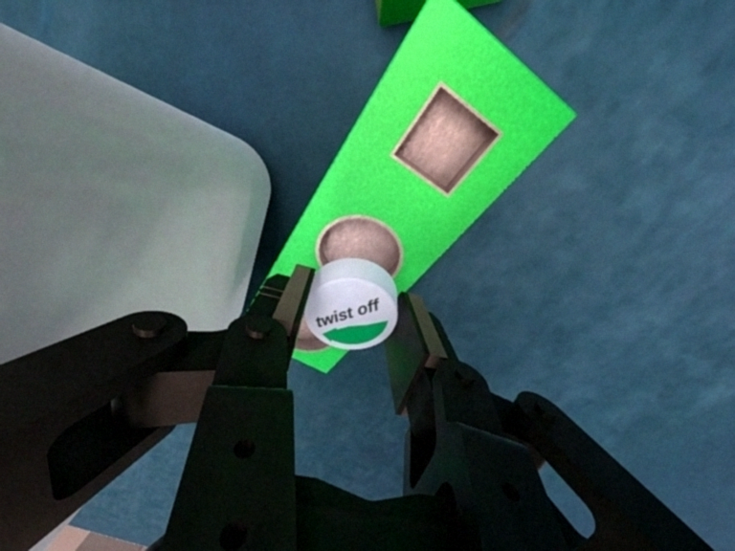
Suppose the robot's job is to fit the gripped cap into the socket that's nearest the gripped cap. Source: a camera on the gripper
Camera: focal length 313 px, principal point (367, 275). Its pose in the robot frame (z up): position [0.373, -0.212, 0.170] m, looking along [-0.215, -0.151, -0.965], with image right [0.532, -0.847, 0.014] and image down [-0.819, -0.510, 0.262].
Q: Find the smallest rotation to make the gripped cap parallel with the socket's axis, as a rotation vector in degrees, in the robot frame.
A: [-3, -4, -1]
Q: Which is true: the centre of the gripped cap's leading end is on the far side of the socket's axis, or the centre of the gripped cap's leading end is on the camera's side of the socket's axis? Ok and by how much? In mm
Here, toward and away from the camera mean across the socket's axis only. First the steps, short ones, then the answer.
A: Leading end at (352, 295), socket at (359, 255)
Gap along the axis ≈ 22.6 mm
Pushed straight in, it lands at (359, 262)
Its miss has a component of 7.0 px away from the camera
Scale that way ≈ 1.96 px/mm
Offset = 7.0 / 1.96 = 3.6 mm
=> 3.6 mm to the far side
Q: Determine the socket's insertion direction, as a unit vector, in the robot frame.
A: [0.35, 0.10, -0.93]
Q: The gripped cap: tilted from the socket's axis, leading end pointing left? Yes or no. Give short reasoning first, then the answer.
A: Leading end at (352, 295)
10 mm back along its center line: (351, 313)
If it were straight, that would be at (349, 313)
The difference has a component of 2.2 px right
At about 2.88 px/mm, that's 2.2 / 2.88 = 0.8 mm
Its back end leans asin(0.8 / 10) = 5° that way, so its leading end points left
=> yes
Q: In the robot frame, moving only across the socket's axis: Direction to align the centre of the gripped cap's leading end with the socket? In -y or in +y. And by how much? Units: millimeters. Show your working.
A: Move right ≈ -0.7 mm, along [0.35, -0.94, 0.03]
Move away from the camera ≈ -3.6 mm, along [-0.87, -0.34, -0.36]
y: -0.7 × -0.94 + -3.6 × -0.34 = 1.9 mm
=> 1.9 mm +y
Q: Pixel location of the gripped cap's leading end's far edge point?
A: (346, 327)
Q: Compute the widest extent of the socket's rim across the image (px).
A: 81
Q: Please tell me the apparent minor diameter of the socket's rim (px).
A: 68
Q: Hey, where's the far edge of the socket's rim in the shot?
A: (352, 286)
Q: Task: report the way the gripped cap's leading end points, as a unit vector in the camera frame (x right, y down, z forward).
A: [0.00, -0.55, 0.83]
